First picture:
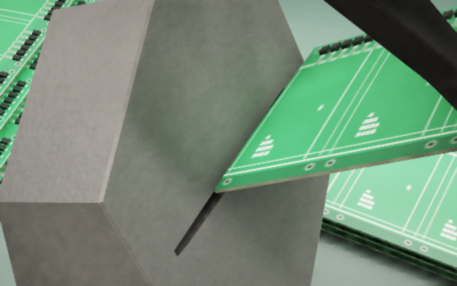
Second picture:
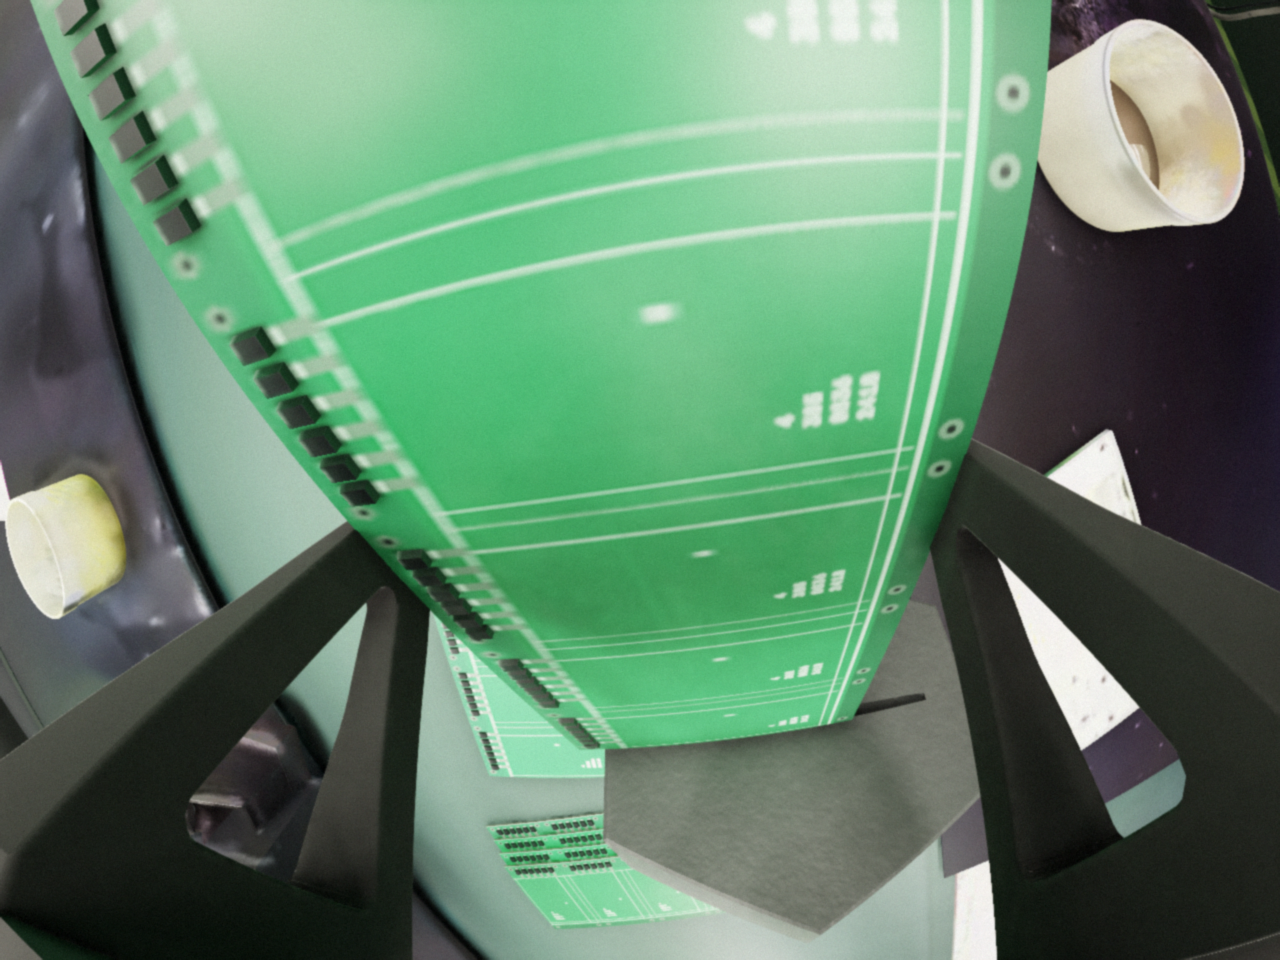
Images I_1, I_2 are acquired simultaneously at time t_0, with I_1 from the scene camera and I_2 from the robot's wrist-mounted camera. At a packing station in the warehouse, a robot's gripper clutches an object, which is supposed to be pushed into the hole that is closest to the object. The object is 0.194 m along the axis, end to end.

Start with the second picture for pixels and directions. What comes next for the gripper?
Tilt the object's tail end 9° away from the camera, pivoting on its leading end. Move the object 22 mm right and 5 mm away from the camera. Then push it straight in.
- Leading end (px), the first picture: (269, 113)
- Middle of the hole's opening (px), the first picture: (239, 164)
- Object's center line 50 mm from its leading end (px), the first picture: (397, 82)
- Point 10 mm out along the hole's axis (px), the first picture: (265, 163)
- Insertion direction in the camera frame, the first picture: [-0.80, 0.03, 0.60]
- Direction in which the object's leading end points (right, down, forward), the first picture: [-0.74, 0.16, 0.66]
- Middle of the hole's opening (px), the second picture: (791, 719)
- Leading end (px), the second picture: (714, 738)
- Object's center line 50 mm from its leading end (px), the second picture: (699, 681)
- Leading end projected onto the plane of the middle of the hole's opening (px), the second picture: (714, 739)
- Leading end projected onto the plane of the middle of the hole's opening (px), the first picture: (266, 113)
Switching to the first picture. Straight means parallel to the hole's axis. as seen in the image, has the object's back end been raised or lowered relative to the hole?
it's been raised.
